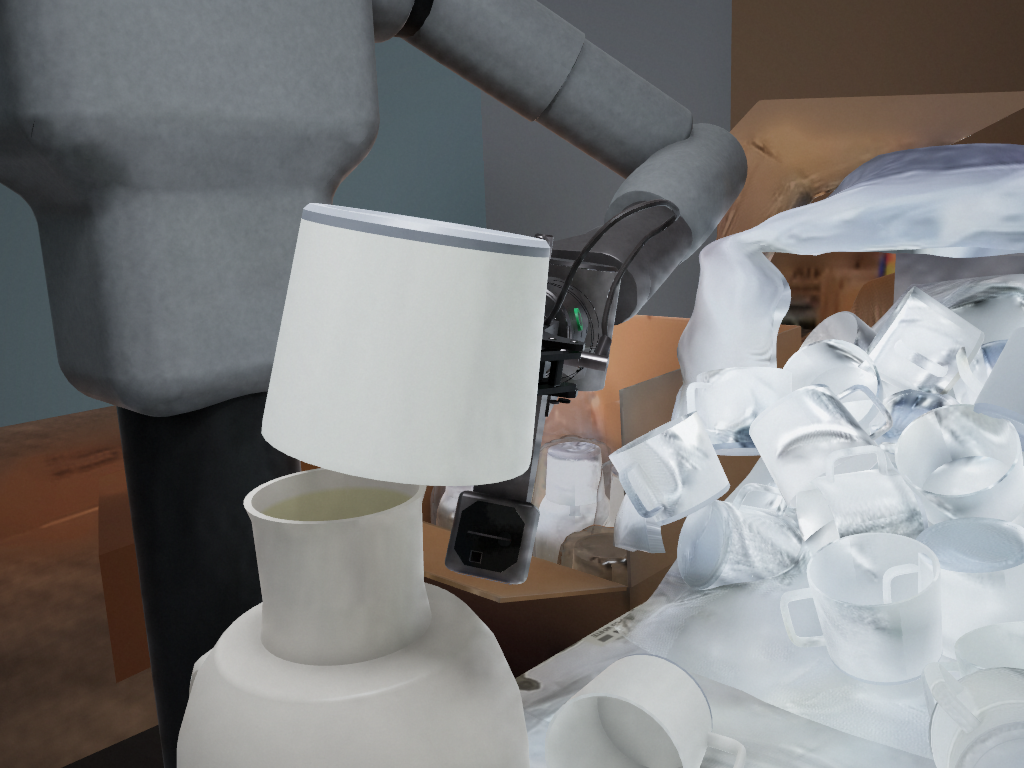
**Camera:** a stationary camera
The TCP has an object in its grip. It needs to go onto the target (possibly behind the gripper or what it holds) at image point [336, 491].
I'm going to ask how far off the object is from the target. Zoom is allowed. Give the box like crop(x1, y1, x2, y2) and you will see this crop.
crop(130, 130, 660, 660)
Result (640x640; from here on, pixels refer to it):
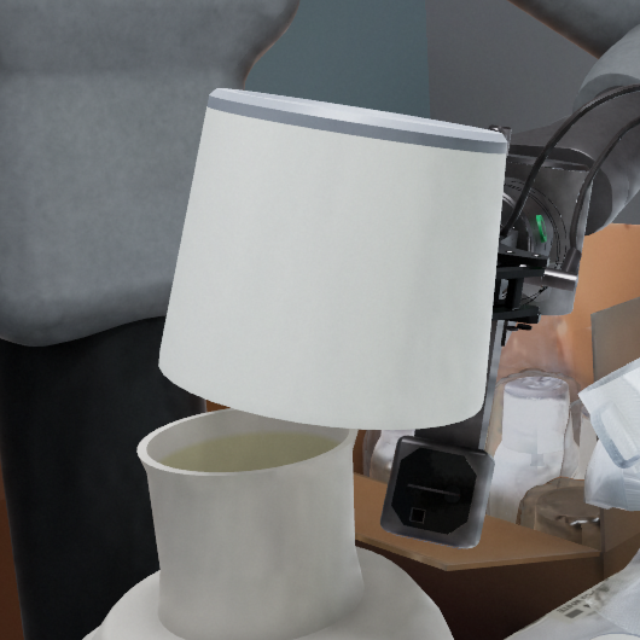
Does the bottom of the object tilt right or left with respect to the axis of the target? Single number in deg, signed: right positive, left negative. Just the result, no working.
-11
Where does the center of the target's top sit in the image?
(249, 436)
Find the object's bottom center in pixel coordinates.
(324, 377)
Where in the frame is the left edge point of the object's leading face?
(158, 359)
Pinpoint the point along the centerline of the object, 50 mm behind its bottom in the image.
(348, 202)
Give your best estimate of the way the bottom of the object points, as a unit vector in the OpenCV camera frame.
[-0.16, 0.97, 0.18]
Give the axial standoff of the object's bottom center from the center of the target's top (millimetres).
17 mm
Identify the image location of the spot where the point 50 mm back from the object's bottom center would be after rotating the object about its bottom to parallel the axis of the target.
(312, 200)
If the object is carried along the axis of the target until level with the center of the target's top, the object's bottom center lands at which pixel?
(328, 433)
